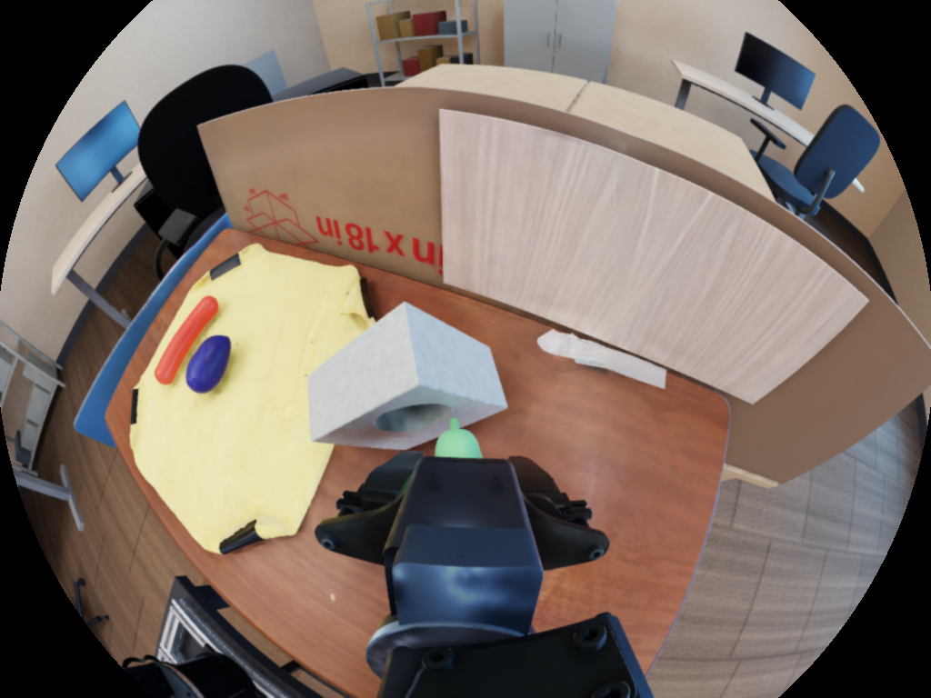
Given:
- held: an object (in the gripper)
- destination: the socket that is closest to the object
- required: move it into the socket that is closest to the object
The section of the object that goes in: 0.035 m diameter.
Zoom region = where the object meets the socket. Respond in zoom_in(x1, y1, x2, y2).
zoom_in(280, 270, 570, 560)
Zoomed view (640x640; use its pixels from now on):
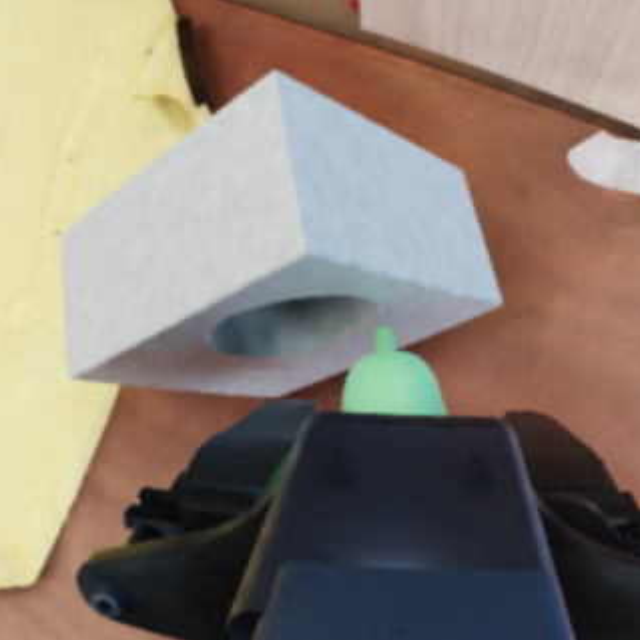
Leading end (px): (383, 328)
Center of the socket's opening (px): (295, 329)
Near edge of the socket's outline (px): (283, 300)
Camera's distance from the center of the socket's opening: 16.3 cm
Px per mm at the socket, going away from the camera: 1.3
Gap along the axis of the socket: 0.36 cm
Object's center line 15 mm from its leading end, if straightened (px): (398, 390)
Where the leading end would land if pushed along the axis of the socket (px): (380, 313)

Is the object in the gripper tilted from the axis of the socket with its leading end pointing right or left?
Right

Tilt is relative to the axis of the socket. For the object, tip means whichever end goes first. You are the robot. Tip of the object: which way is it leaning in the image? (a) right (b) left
a

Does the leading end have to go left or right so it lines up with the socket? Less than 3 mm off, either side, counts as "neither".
Left

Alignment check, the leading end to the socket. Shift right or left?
Left

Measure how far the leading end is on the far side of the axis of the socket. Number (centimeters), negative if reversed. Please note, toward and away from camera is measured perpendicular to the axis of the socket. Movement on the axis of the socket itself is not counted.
0.13
